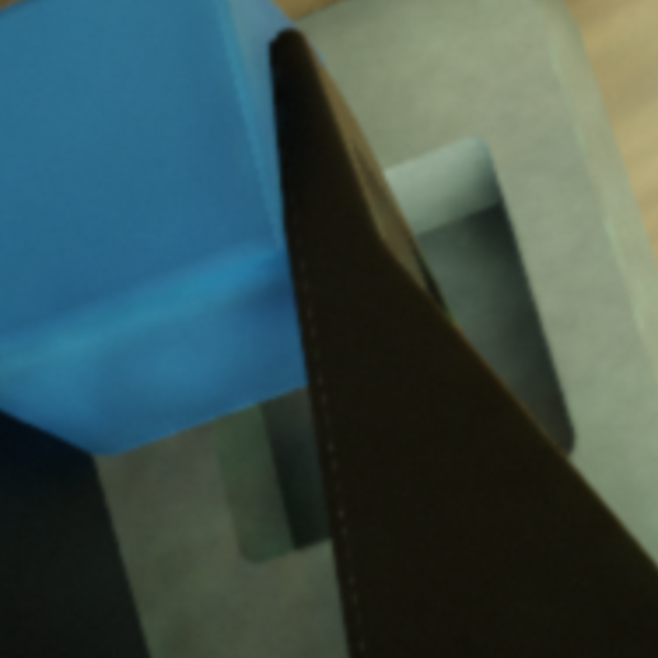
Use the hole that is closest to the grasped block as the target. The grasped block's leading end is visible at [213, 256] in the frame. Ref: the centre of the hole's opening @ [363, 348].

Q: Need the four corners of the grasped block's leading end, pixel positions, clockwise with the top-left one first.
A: [40, 170], [325, 49], [408, 353], [101, 465]
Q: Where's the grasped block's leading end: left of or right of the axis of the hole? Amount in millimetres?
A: 4 mm left
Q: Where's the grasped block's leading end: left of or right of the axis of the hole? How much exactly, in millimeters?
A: 4 mm left
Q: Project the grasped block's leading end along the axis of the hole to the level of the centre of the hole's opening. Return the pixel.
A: [331, 350]
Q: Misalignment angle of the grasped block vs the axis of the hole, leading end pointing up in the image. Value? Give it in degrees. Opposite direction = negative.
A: 1
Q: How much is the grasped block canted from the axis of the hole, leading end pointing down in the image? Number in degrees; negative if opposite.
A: -1
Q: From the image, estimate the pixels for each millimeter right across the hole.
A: 9.4
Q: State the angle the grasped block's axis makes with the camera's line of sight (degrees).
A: 30
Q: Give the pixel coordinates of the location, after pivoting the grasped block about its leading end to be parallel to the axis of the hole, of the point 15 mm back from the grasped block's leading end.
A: [141, 198]
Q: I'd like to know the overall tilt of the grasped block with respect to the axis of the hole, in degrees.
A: 1
